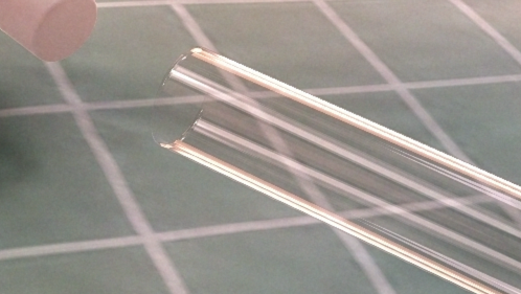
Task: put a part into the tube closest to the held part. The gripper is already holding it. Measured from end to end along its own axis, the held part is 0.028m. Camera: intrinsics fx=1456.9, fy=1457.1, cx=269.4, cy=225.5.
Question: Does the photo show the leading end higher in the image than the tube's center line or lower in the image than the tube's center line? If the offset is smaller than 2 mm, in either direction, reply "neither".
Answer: Higher
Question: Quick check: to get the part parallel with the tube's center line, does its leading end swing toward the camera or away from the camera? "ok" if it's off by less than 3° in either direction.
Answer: Away
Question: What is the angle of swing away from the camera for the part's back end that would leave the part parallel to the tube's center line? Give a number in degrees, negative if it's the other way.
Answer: -6
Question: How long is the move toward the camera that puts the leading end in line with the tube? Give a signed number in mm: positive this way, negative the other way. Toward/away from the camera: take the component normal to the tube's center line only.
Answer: +4.3
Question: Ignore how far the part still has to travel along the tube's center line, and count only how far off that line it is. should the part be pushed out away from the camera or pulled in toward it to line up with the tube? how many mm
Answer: pulled in toward the camera, 4.3 mm
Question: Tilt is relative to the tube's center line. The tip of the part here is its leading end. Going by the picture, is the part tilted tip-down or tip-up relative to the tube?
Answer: tip-down
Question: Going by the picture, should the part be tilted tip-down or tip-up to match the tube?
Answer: tip-up
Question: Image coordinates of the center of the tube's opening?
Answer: (181, 96)
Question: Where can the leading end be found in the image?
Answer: (67, 29)
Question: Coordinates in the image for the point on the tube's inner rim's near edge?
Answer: (160, 87)
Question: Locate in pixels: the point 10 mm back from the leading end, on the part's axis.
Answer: (35, 1)
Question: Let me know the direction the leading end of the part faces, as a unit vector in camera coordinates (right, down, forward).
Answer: [0.68, 0.59, -0.43]
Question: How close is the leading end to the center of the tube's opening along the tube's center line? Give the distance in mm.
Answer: 30.6 mm
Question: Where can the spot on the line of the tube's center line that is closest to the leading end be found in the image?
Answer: (50, 36)
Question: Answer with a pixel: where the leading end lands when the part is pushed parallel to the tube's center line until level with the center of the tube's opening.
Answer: (196, 87)
